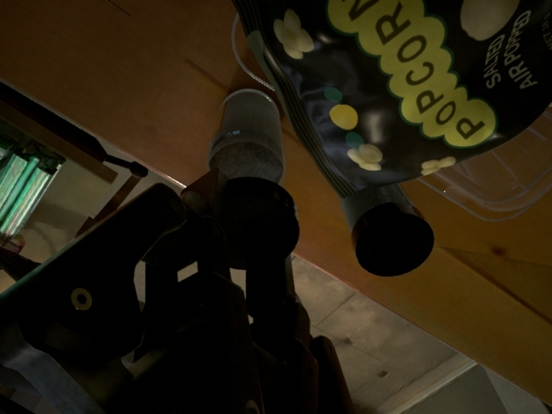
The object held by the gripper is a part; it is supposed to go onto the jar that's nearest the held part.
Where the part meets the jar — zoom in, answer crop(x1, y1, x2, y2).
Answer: crop(180, 100, 360, 280)
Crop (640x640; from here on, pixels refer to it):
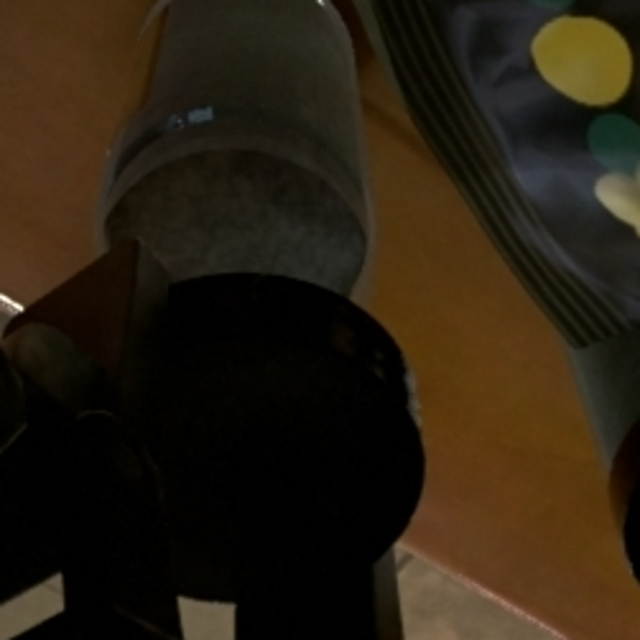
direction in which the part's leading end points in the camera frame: [-0.05, -0.62, 0.78]
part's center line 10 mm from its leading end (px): (244, 467)
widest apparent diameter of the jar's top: 251 px
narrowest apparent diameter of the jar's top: 225 px
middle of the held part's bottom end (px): (244, 414)
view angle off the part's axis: 40°

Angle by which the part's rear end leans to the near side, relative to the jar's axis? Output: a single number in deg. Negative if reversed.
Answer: -7
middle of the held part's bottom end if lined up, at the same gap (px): (229, 368)

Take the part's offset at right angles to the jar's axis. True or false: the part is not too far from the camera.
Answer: False
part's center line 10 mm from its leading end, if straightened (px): (242, 459)
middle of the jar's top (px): (235, 252)
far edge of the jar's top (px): (231, 361)

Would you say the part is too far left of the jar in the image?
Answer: No
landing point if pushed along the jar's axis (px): (248, 294)
